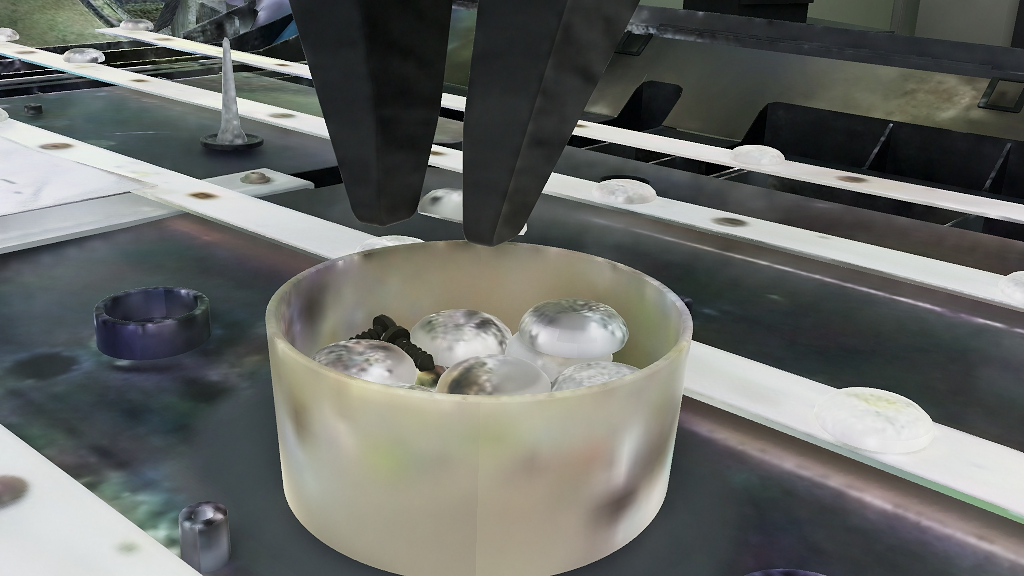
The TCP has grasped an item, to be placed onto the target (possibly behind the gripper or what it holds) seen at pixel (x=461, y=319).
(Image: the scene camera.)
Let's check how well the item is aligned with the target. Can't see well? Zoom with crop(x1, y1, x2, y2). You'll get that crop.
crop(350, 130, 590, 370)
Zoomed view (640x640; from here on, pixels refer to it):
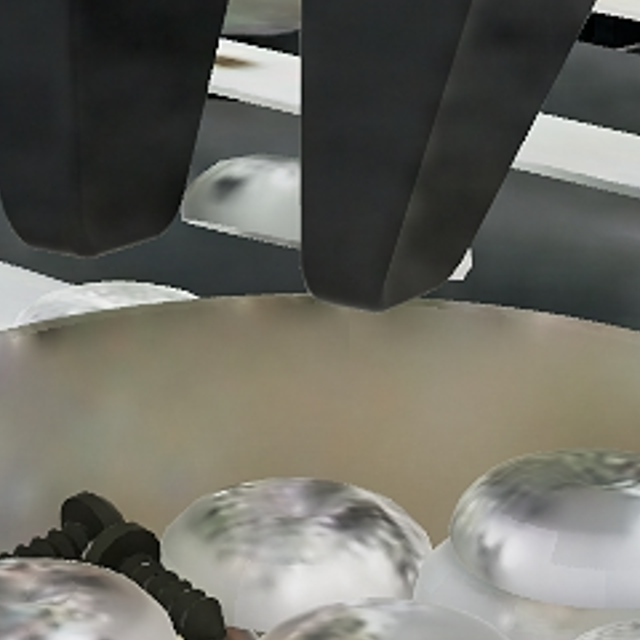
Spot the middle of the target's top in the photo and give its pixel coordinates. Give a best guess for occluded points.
(297, 504)
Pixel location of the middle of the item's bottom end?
(322, 250)
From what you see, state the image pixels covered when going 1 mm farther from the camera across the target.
6.8
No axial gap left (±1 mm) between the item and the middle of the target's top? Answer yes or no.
no
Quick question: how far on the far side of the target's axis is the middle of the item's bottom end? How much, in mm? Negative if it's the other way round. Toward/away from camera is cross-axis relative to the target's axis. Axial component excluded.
-1.9
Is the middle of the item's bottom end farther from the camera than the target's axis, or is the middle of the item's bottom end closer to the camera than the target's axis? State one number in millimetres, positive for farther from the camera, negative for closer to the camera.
-1.9
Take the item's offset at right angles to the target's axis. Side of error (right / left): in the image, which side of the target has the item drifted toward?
Right
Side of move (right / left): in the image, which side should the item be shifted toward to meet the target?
Left
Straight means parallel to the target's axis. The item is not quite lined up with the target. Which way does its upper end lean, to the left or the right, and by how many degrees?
To the right, 11°
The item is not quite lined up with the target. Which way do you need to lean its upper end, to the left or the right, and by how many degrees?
To the left, 11°
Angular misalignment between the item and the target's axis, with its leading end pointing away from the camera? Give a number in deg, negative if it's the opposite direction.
-19
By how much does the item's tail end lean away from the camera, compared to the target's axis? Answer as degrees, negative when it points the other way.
19
